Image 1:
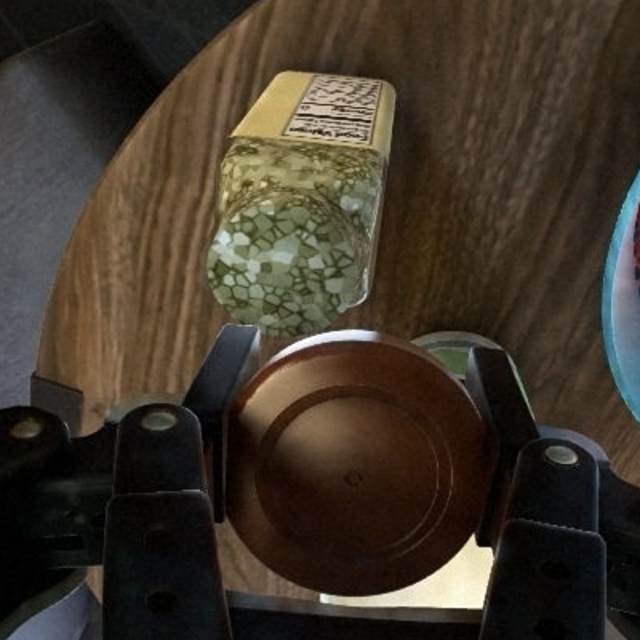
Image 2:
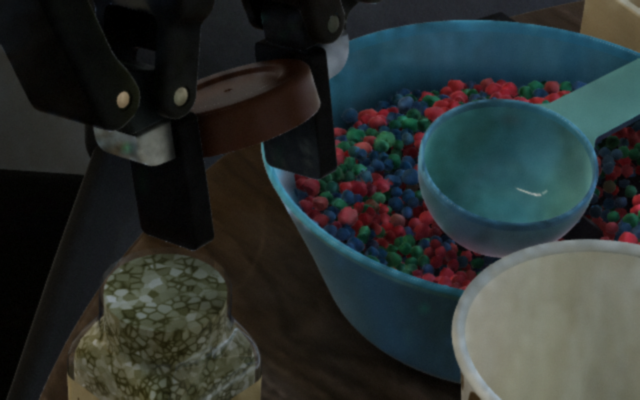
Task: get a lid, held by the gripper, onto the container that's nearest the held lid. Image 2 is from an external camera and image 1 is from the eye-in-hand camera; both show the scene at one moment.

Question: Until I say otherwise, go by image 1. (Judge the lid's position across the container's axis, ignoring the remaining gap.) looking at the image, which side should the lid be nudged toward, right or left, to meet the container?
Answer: left

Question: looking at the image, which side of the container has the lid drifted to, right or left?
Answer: right

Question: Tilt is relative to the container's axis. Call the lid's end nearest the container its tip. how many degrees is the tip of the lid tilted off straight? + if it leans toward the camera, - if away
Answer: -26°

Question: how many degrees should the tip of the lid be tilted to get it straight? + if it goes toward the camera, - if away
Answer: +26°

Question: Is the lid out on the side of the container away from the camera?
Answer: Yes
